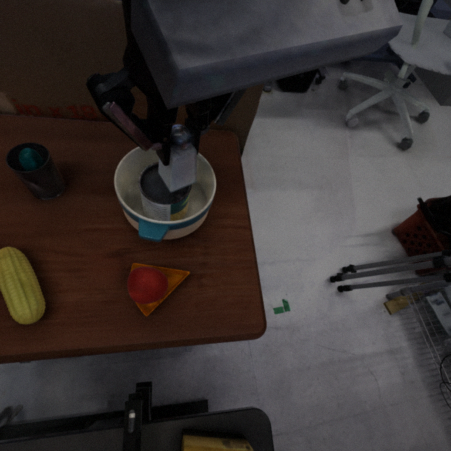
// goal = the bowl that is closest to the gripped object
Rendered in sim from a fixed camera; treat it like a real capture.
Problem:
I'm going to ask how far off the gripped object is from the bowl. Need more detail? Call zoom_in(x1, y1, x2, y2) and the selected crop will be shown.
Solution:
zoom_in(70, 100, 290, 320)
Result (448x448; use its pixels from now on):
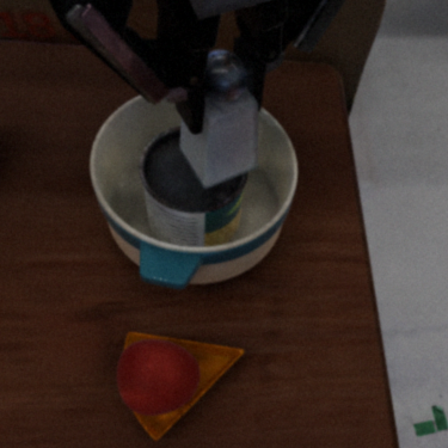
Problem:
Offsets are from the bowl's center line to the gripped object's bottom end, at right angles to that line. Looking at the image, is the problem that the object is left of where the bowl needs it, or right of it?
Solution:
It's right of it.
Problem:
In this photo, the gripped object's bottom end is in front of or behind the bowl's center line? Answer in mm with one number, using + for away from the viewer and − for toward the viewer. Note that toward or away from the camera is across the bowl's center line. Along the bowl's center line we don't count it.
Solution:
-2.9
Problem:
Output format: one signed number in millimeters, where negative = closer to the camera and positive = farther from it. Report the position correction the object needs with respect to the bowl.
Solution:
2.9
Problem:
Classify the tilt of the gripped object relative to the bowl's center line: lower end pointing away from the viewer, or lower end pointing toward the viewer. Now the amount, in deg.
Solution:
0 deg
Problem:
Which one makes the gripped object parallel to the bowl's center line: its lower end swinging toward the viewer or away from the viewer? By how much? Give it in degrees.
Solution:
0 deg
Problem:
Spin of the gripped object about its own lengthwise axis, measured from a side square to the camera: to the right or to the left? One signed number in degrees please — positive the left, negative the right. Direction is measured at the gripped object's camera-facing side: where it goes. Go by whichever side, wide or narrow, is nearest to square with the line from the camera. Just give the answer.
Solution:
-29
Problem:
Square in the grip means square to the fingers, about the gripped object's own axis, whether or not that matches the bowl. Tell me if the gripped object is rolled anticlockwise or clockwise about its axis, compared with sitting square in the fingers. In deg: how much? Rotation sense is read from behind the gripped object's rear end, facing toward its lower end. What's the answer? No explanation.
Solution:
0 deg
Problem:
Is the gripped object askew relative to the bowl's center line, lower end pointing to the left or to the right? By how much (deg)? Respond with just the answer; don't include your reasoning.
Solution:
Right, 1 deg
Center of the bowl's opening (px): [197, 160]
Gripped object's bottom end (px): [219, 158]
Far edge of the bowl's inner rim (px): [200, 87]
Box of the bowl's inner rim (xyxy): [94, 87, 293, 246]
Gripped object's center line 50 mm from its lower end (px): [220, 101]
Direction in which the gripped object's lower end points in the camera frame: [-0.17, 0.45, 0.87]
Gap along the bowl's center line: 6.9 mm
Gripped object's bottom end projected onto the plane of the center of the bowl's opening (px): [218, 165]
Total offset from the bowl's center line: 13.0 mm
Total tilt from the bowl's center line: 1 deg
